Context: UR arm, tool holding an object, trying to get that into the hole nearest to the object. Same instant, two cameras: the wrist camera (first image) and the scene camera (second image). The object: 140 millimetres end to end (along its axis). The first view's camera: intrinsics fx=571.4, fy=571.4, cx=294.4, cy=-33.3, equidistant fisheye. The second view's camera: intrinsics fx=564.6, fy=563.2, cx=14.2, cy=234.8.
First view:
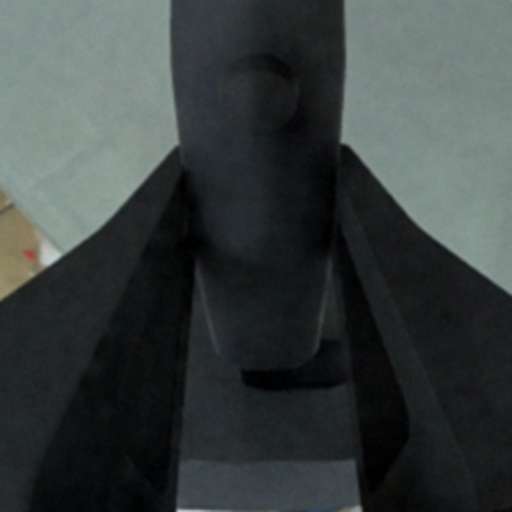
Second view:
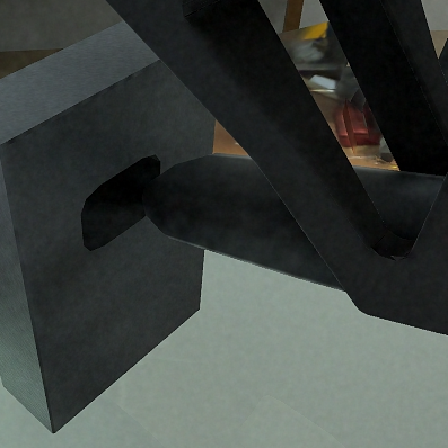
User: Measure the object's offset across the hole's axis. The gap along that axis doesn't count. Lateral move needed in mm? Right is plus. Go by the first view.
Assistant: 7 mm
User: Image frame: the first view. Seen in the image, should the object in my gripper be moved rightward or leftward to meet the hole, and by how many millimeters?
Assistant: Rightward, 7 mm
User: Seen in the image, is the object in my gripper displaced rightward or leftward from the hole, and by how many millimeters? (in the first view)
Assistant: Leftward, 7 mm
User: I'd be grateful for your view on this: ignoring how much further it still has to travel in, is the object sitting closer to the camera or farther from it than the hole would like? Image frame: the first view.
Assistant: closer
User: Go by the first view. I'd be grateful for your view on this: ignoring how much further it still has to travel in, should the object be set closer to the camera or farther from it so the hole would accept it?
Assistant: farther
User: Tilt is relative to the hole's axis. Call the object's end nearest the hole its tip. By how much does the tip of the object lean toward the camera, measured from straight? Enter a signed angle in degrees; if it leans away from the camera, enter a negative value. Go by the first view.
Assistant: -14°
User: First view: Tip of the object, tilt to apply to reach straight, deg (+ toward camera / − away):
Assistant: 14°
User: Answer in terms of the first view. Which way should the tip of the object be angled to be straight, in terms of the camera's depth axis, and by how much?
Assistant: Toward the camera, 14°
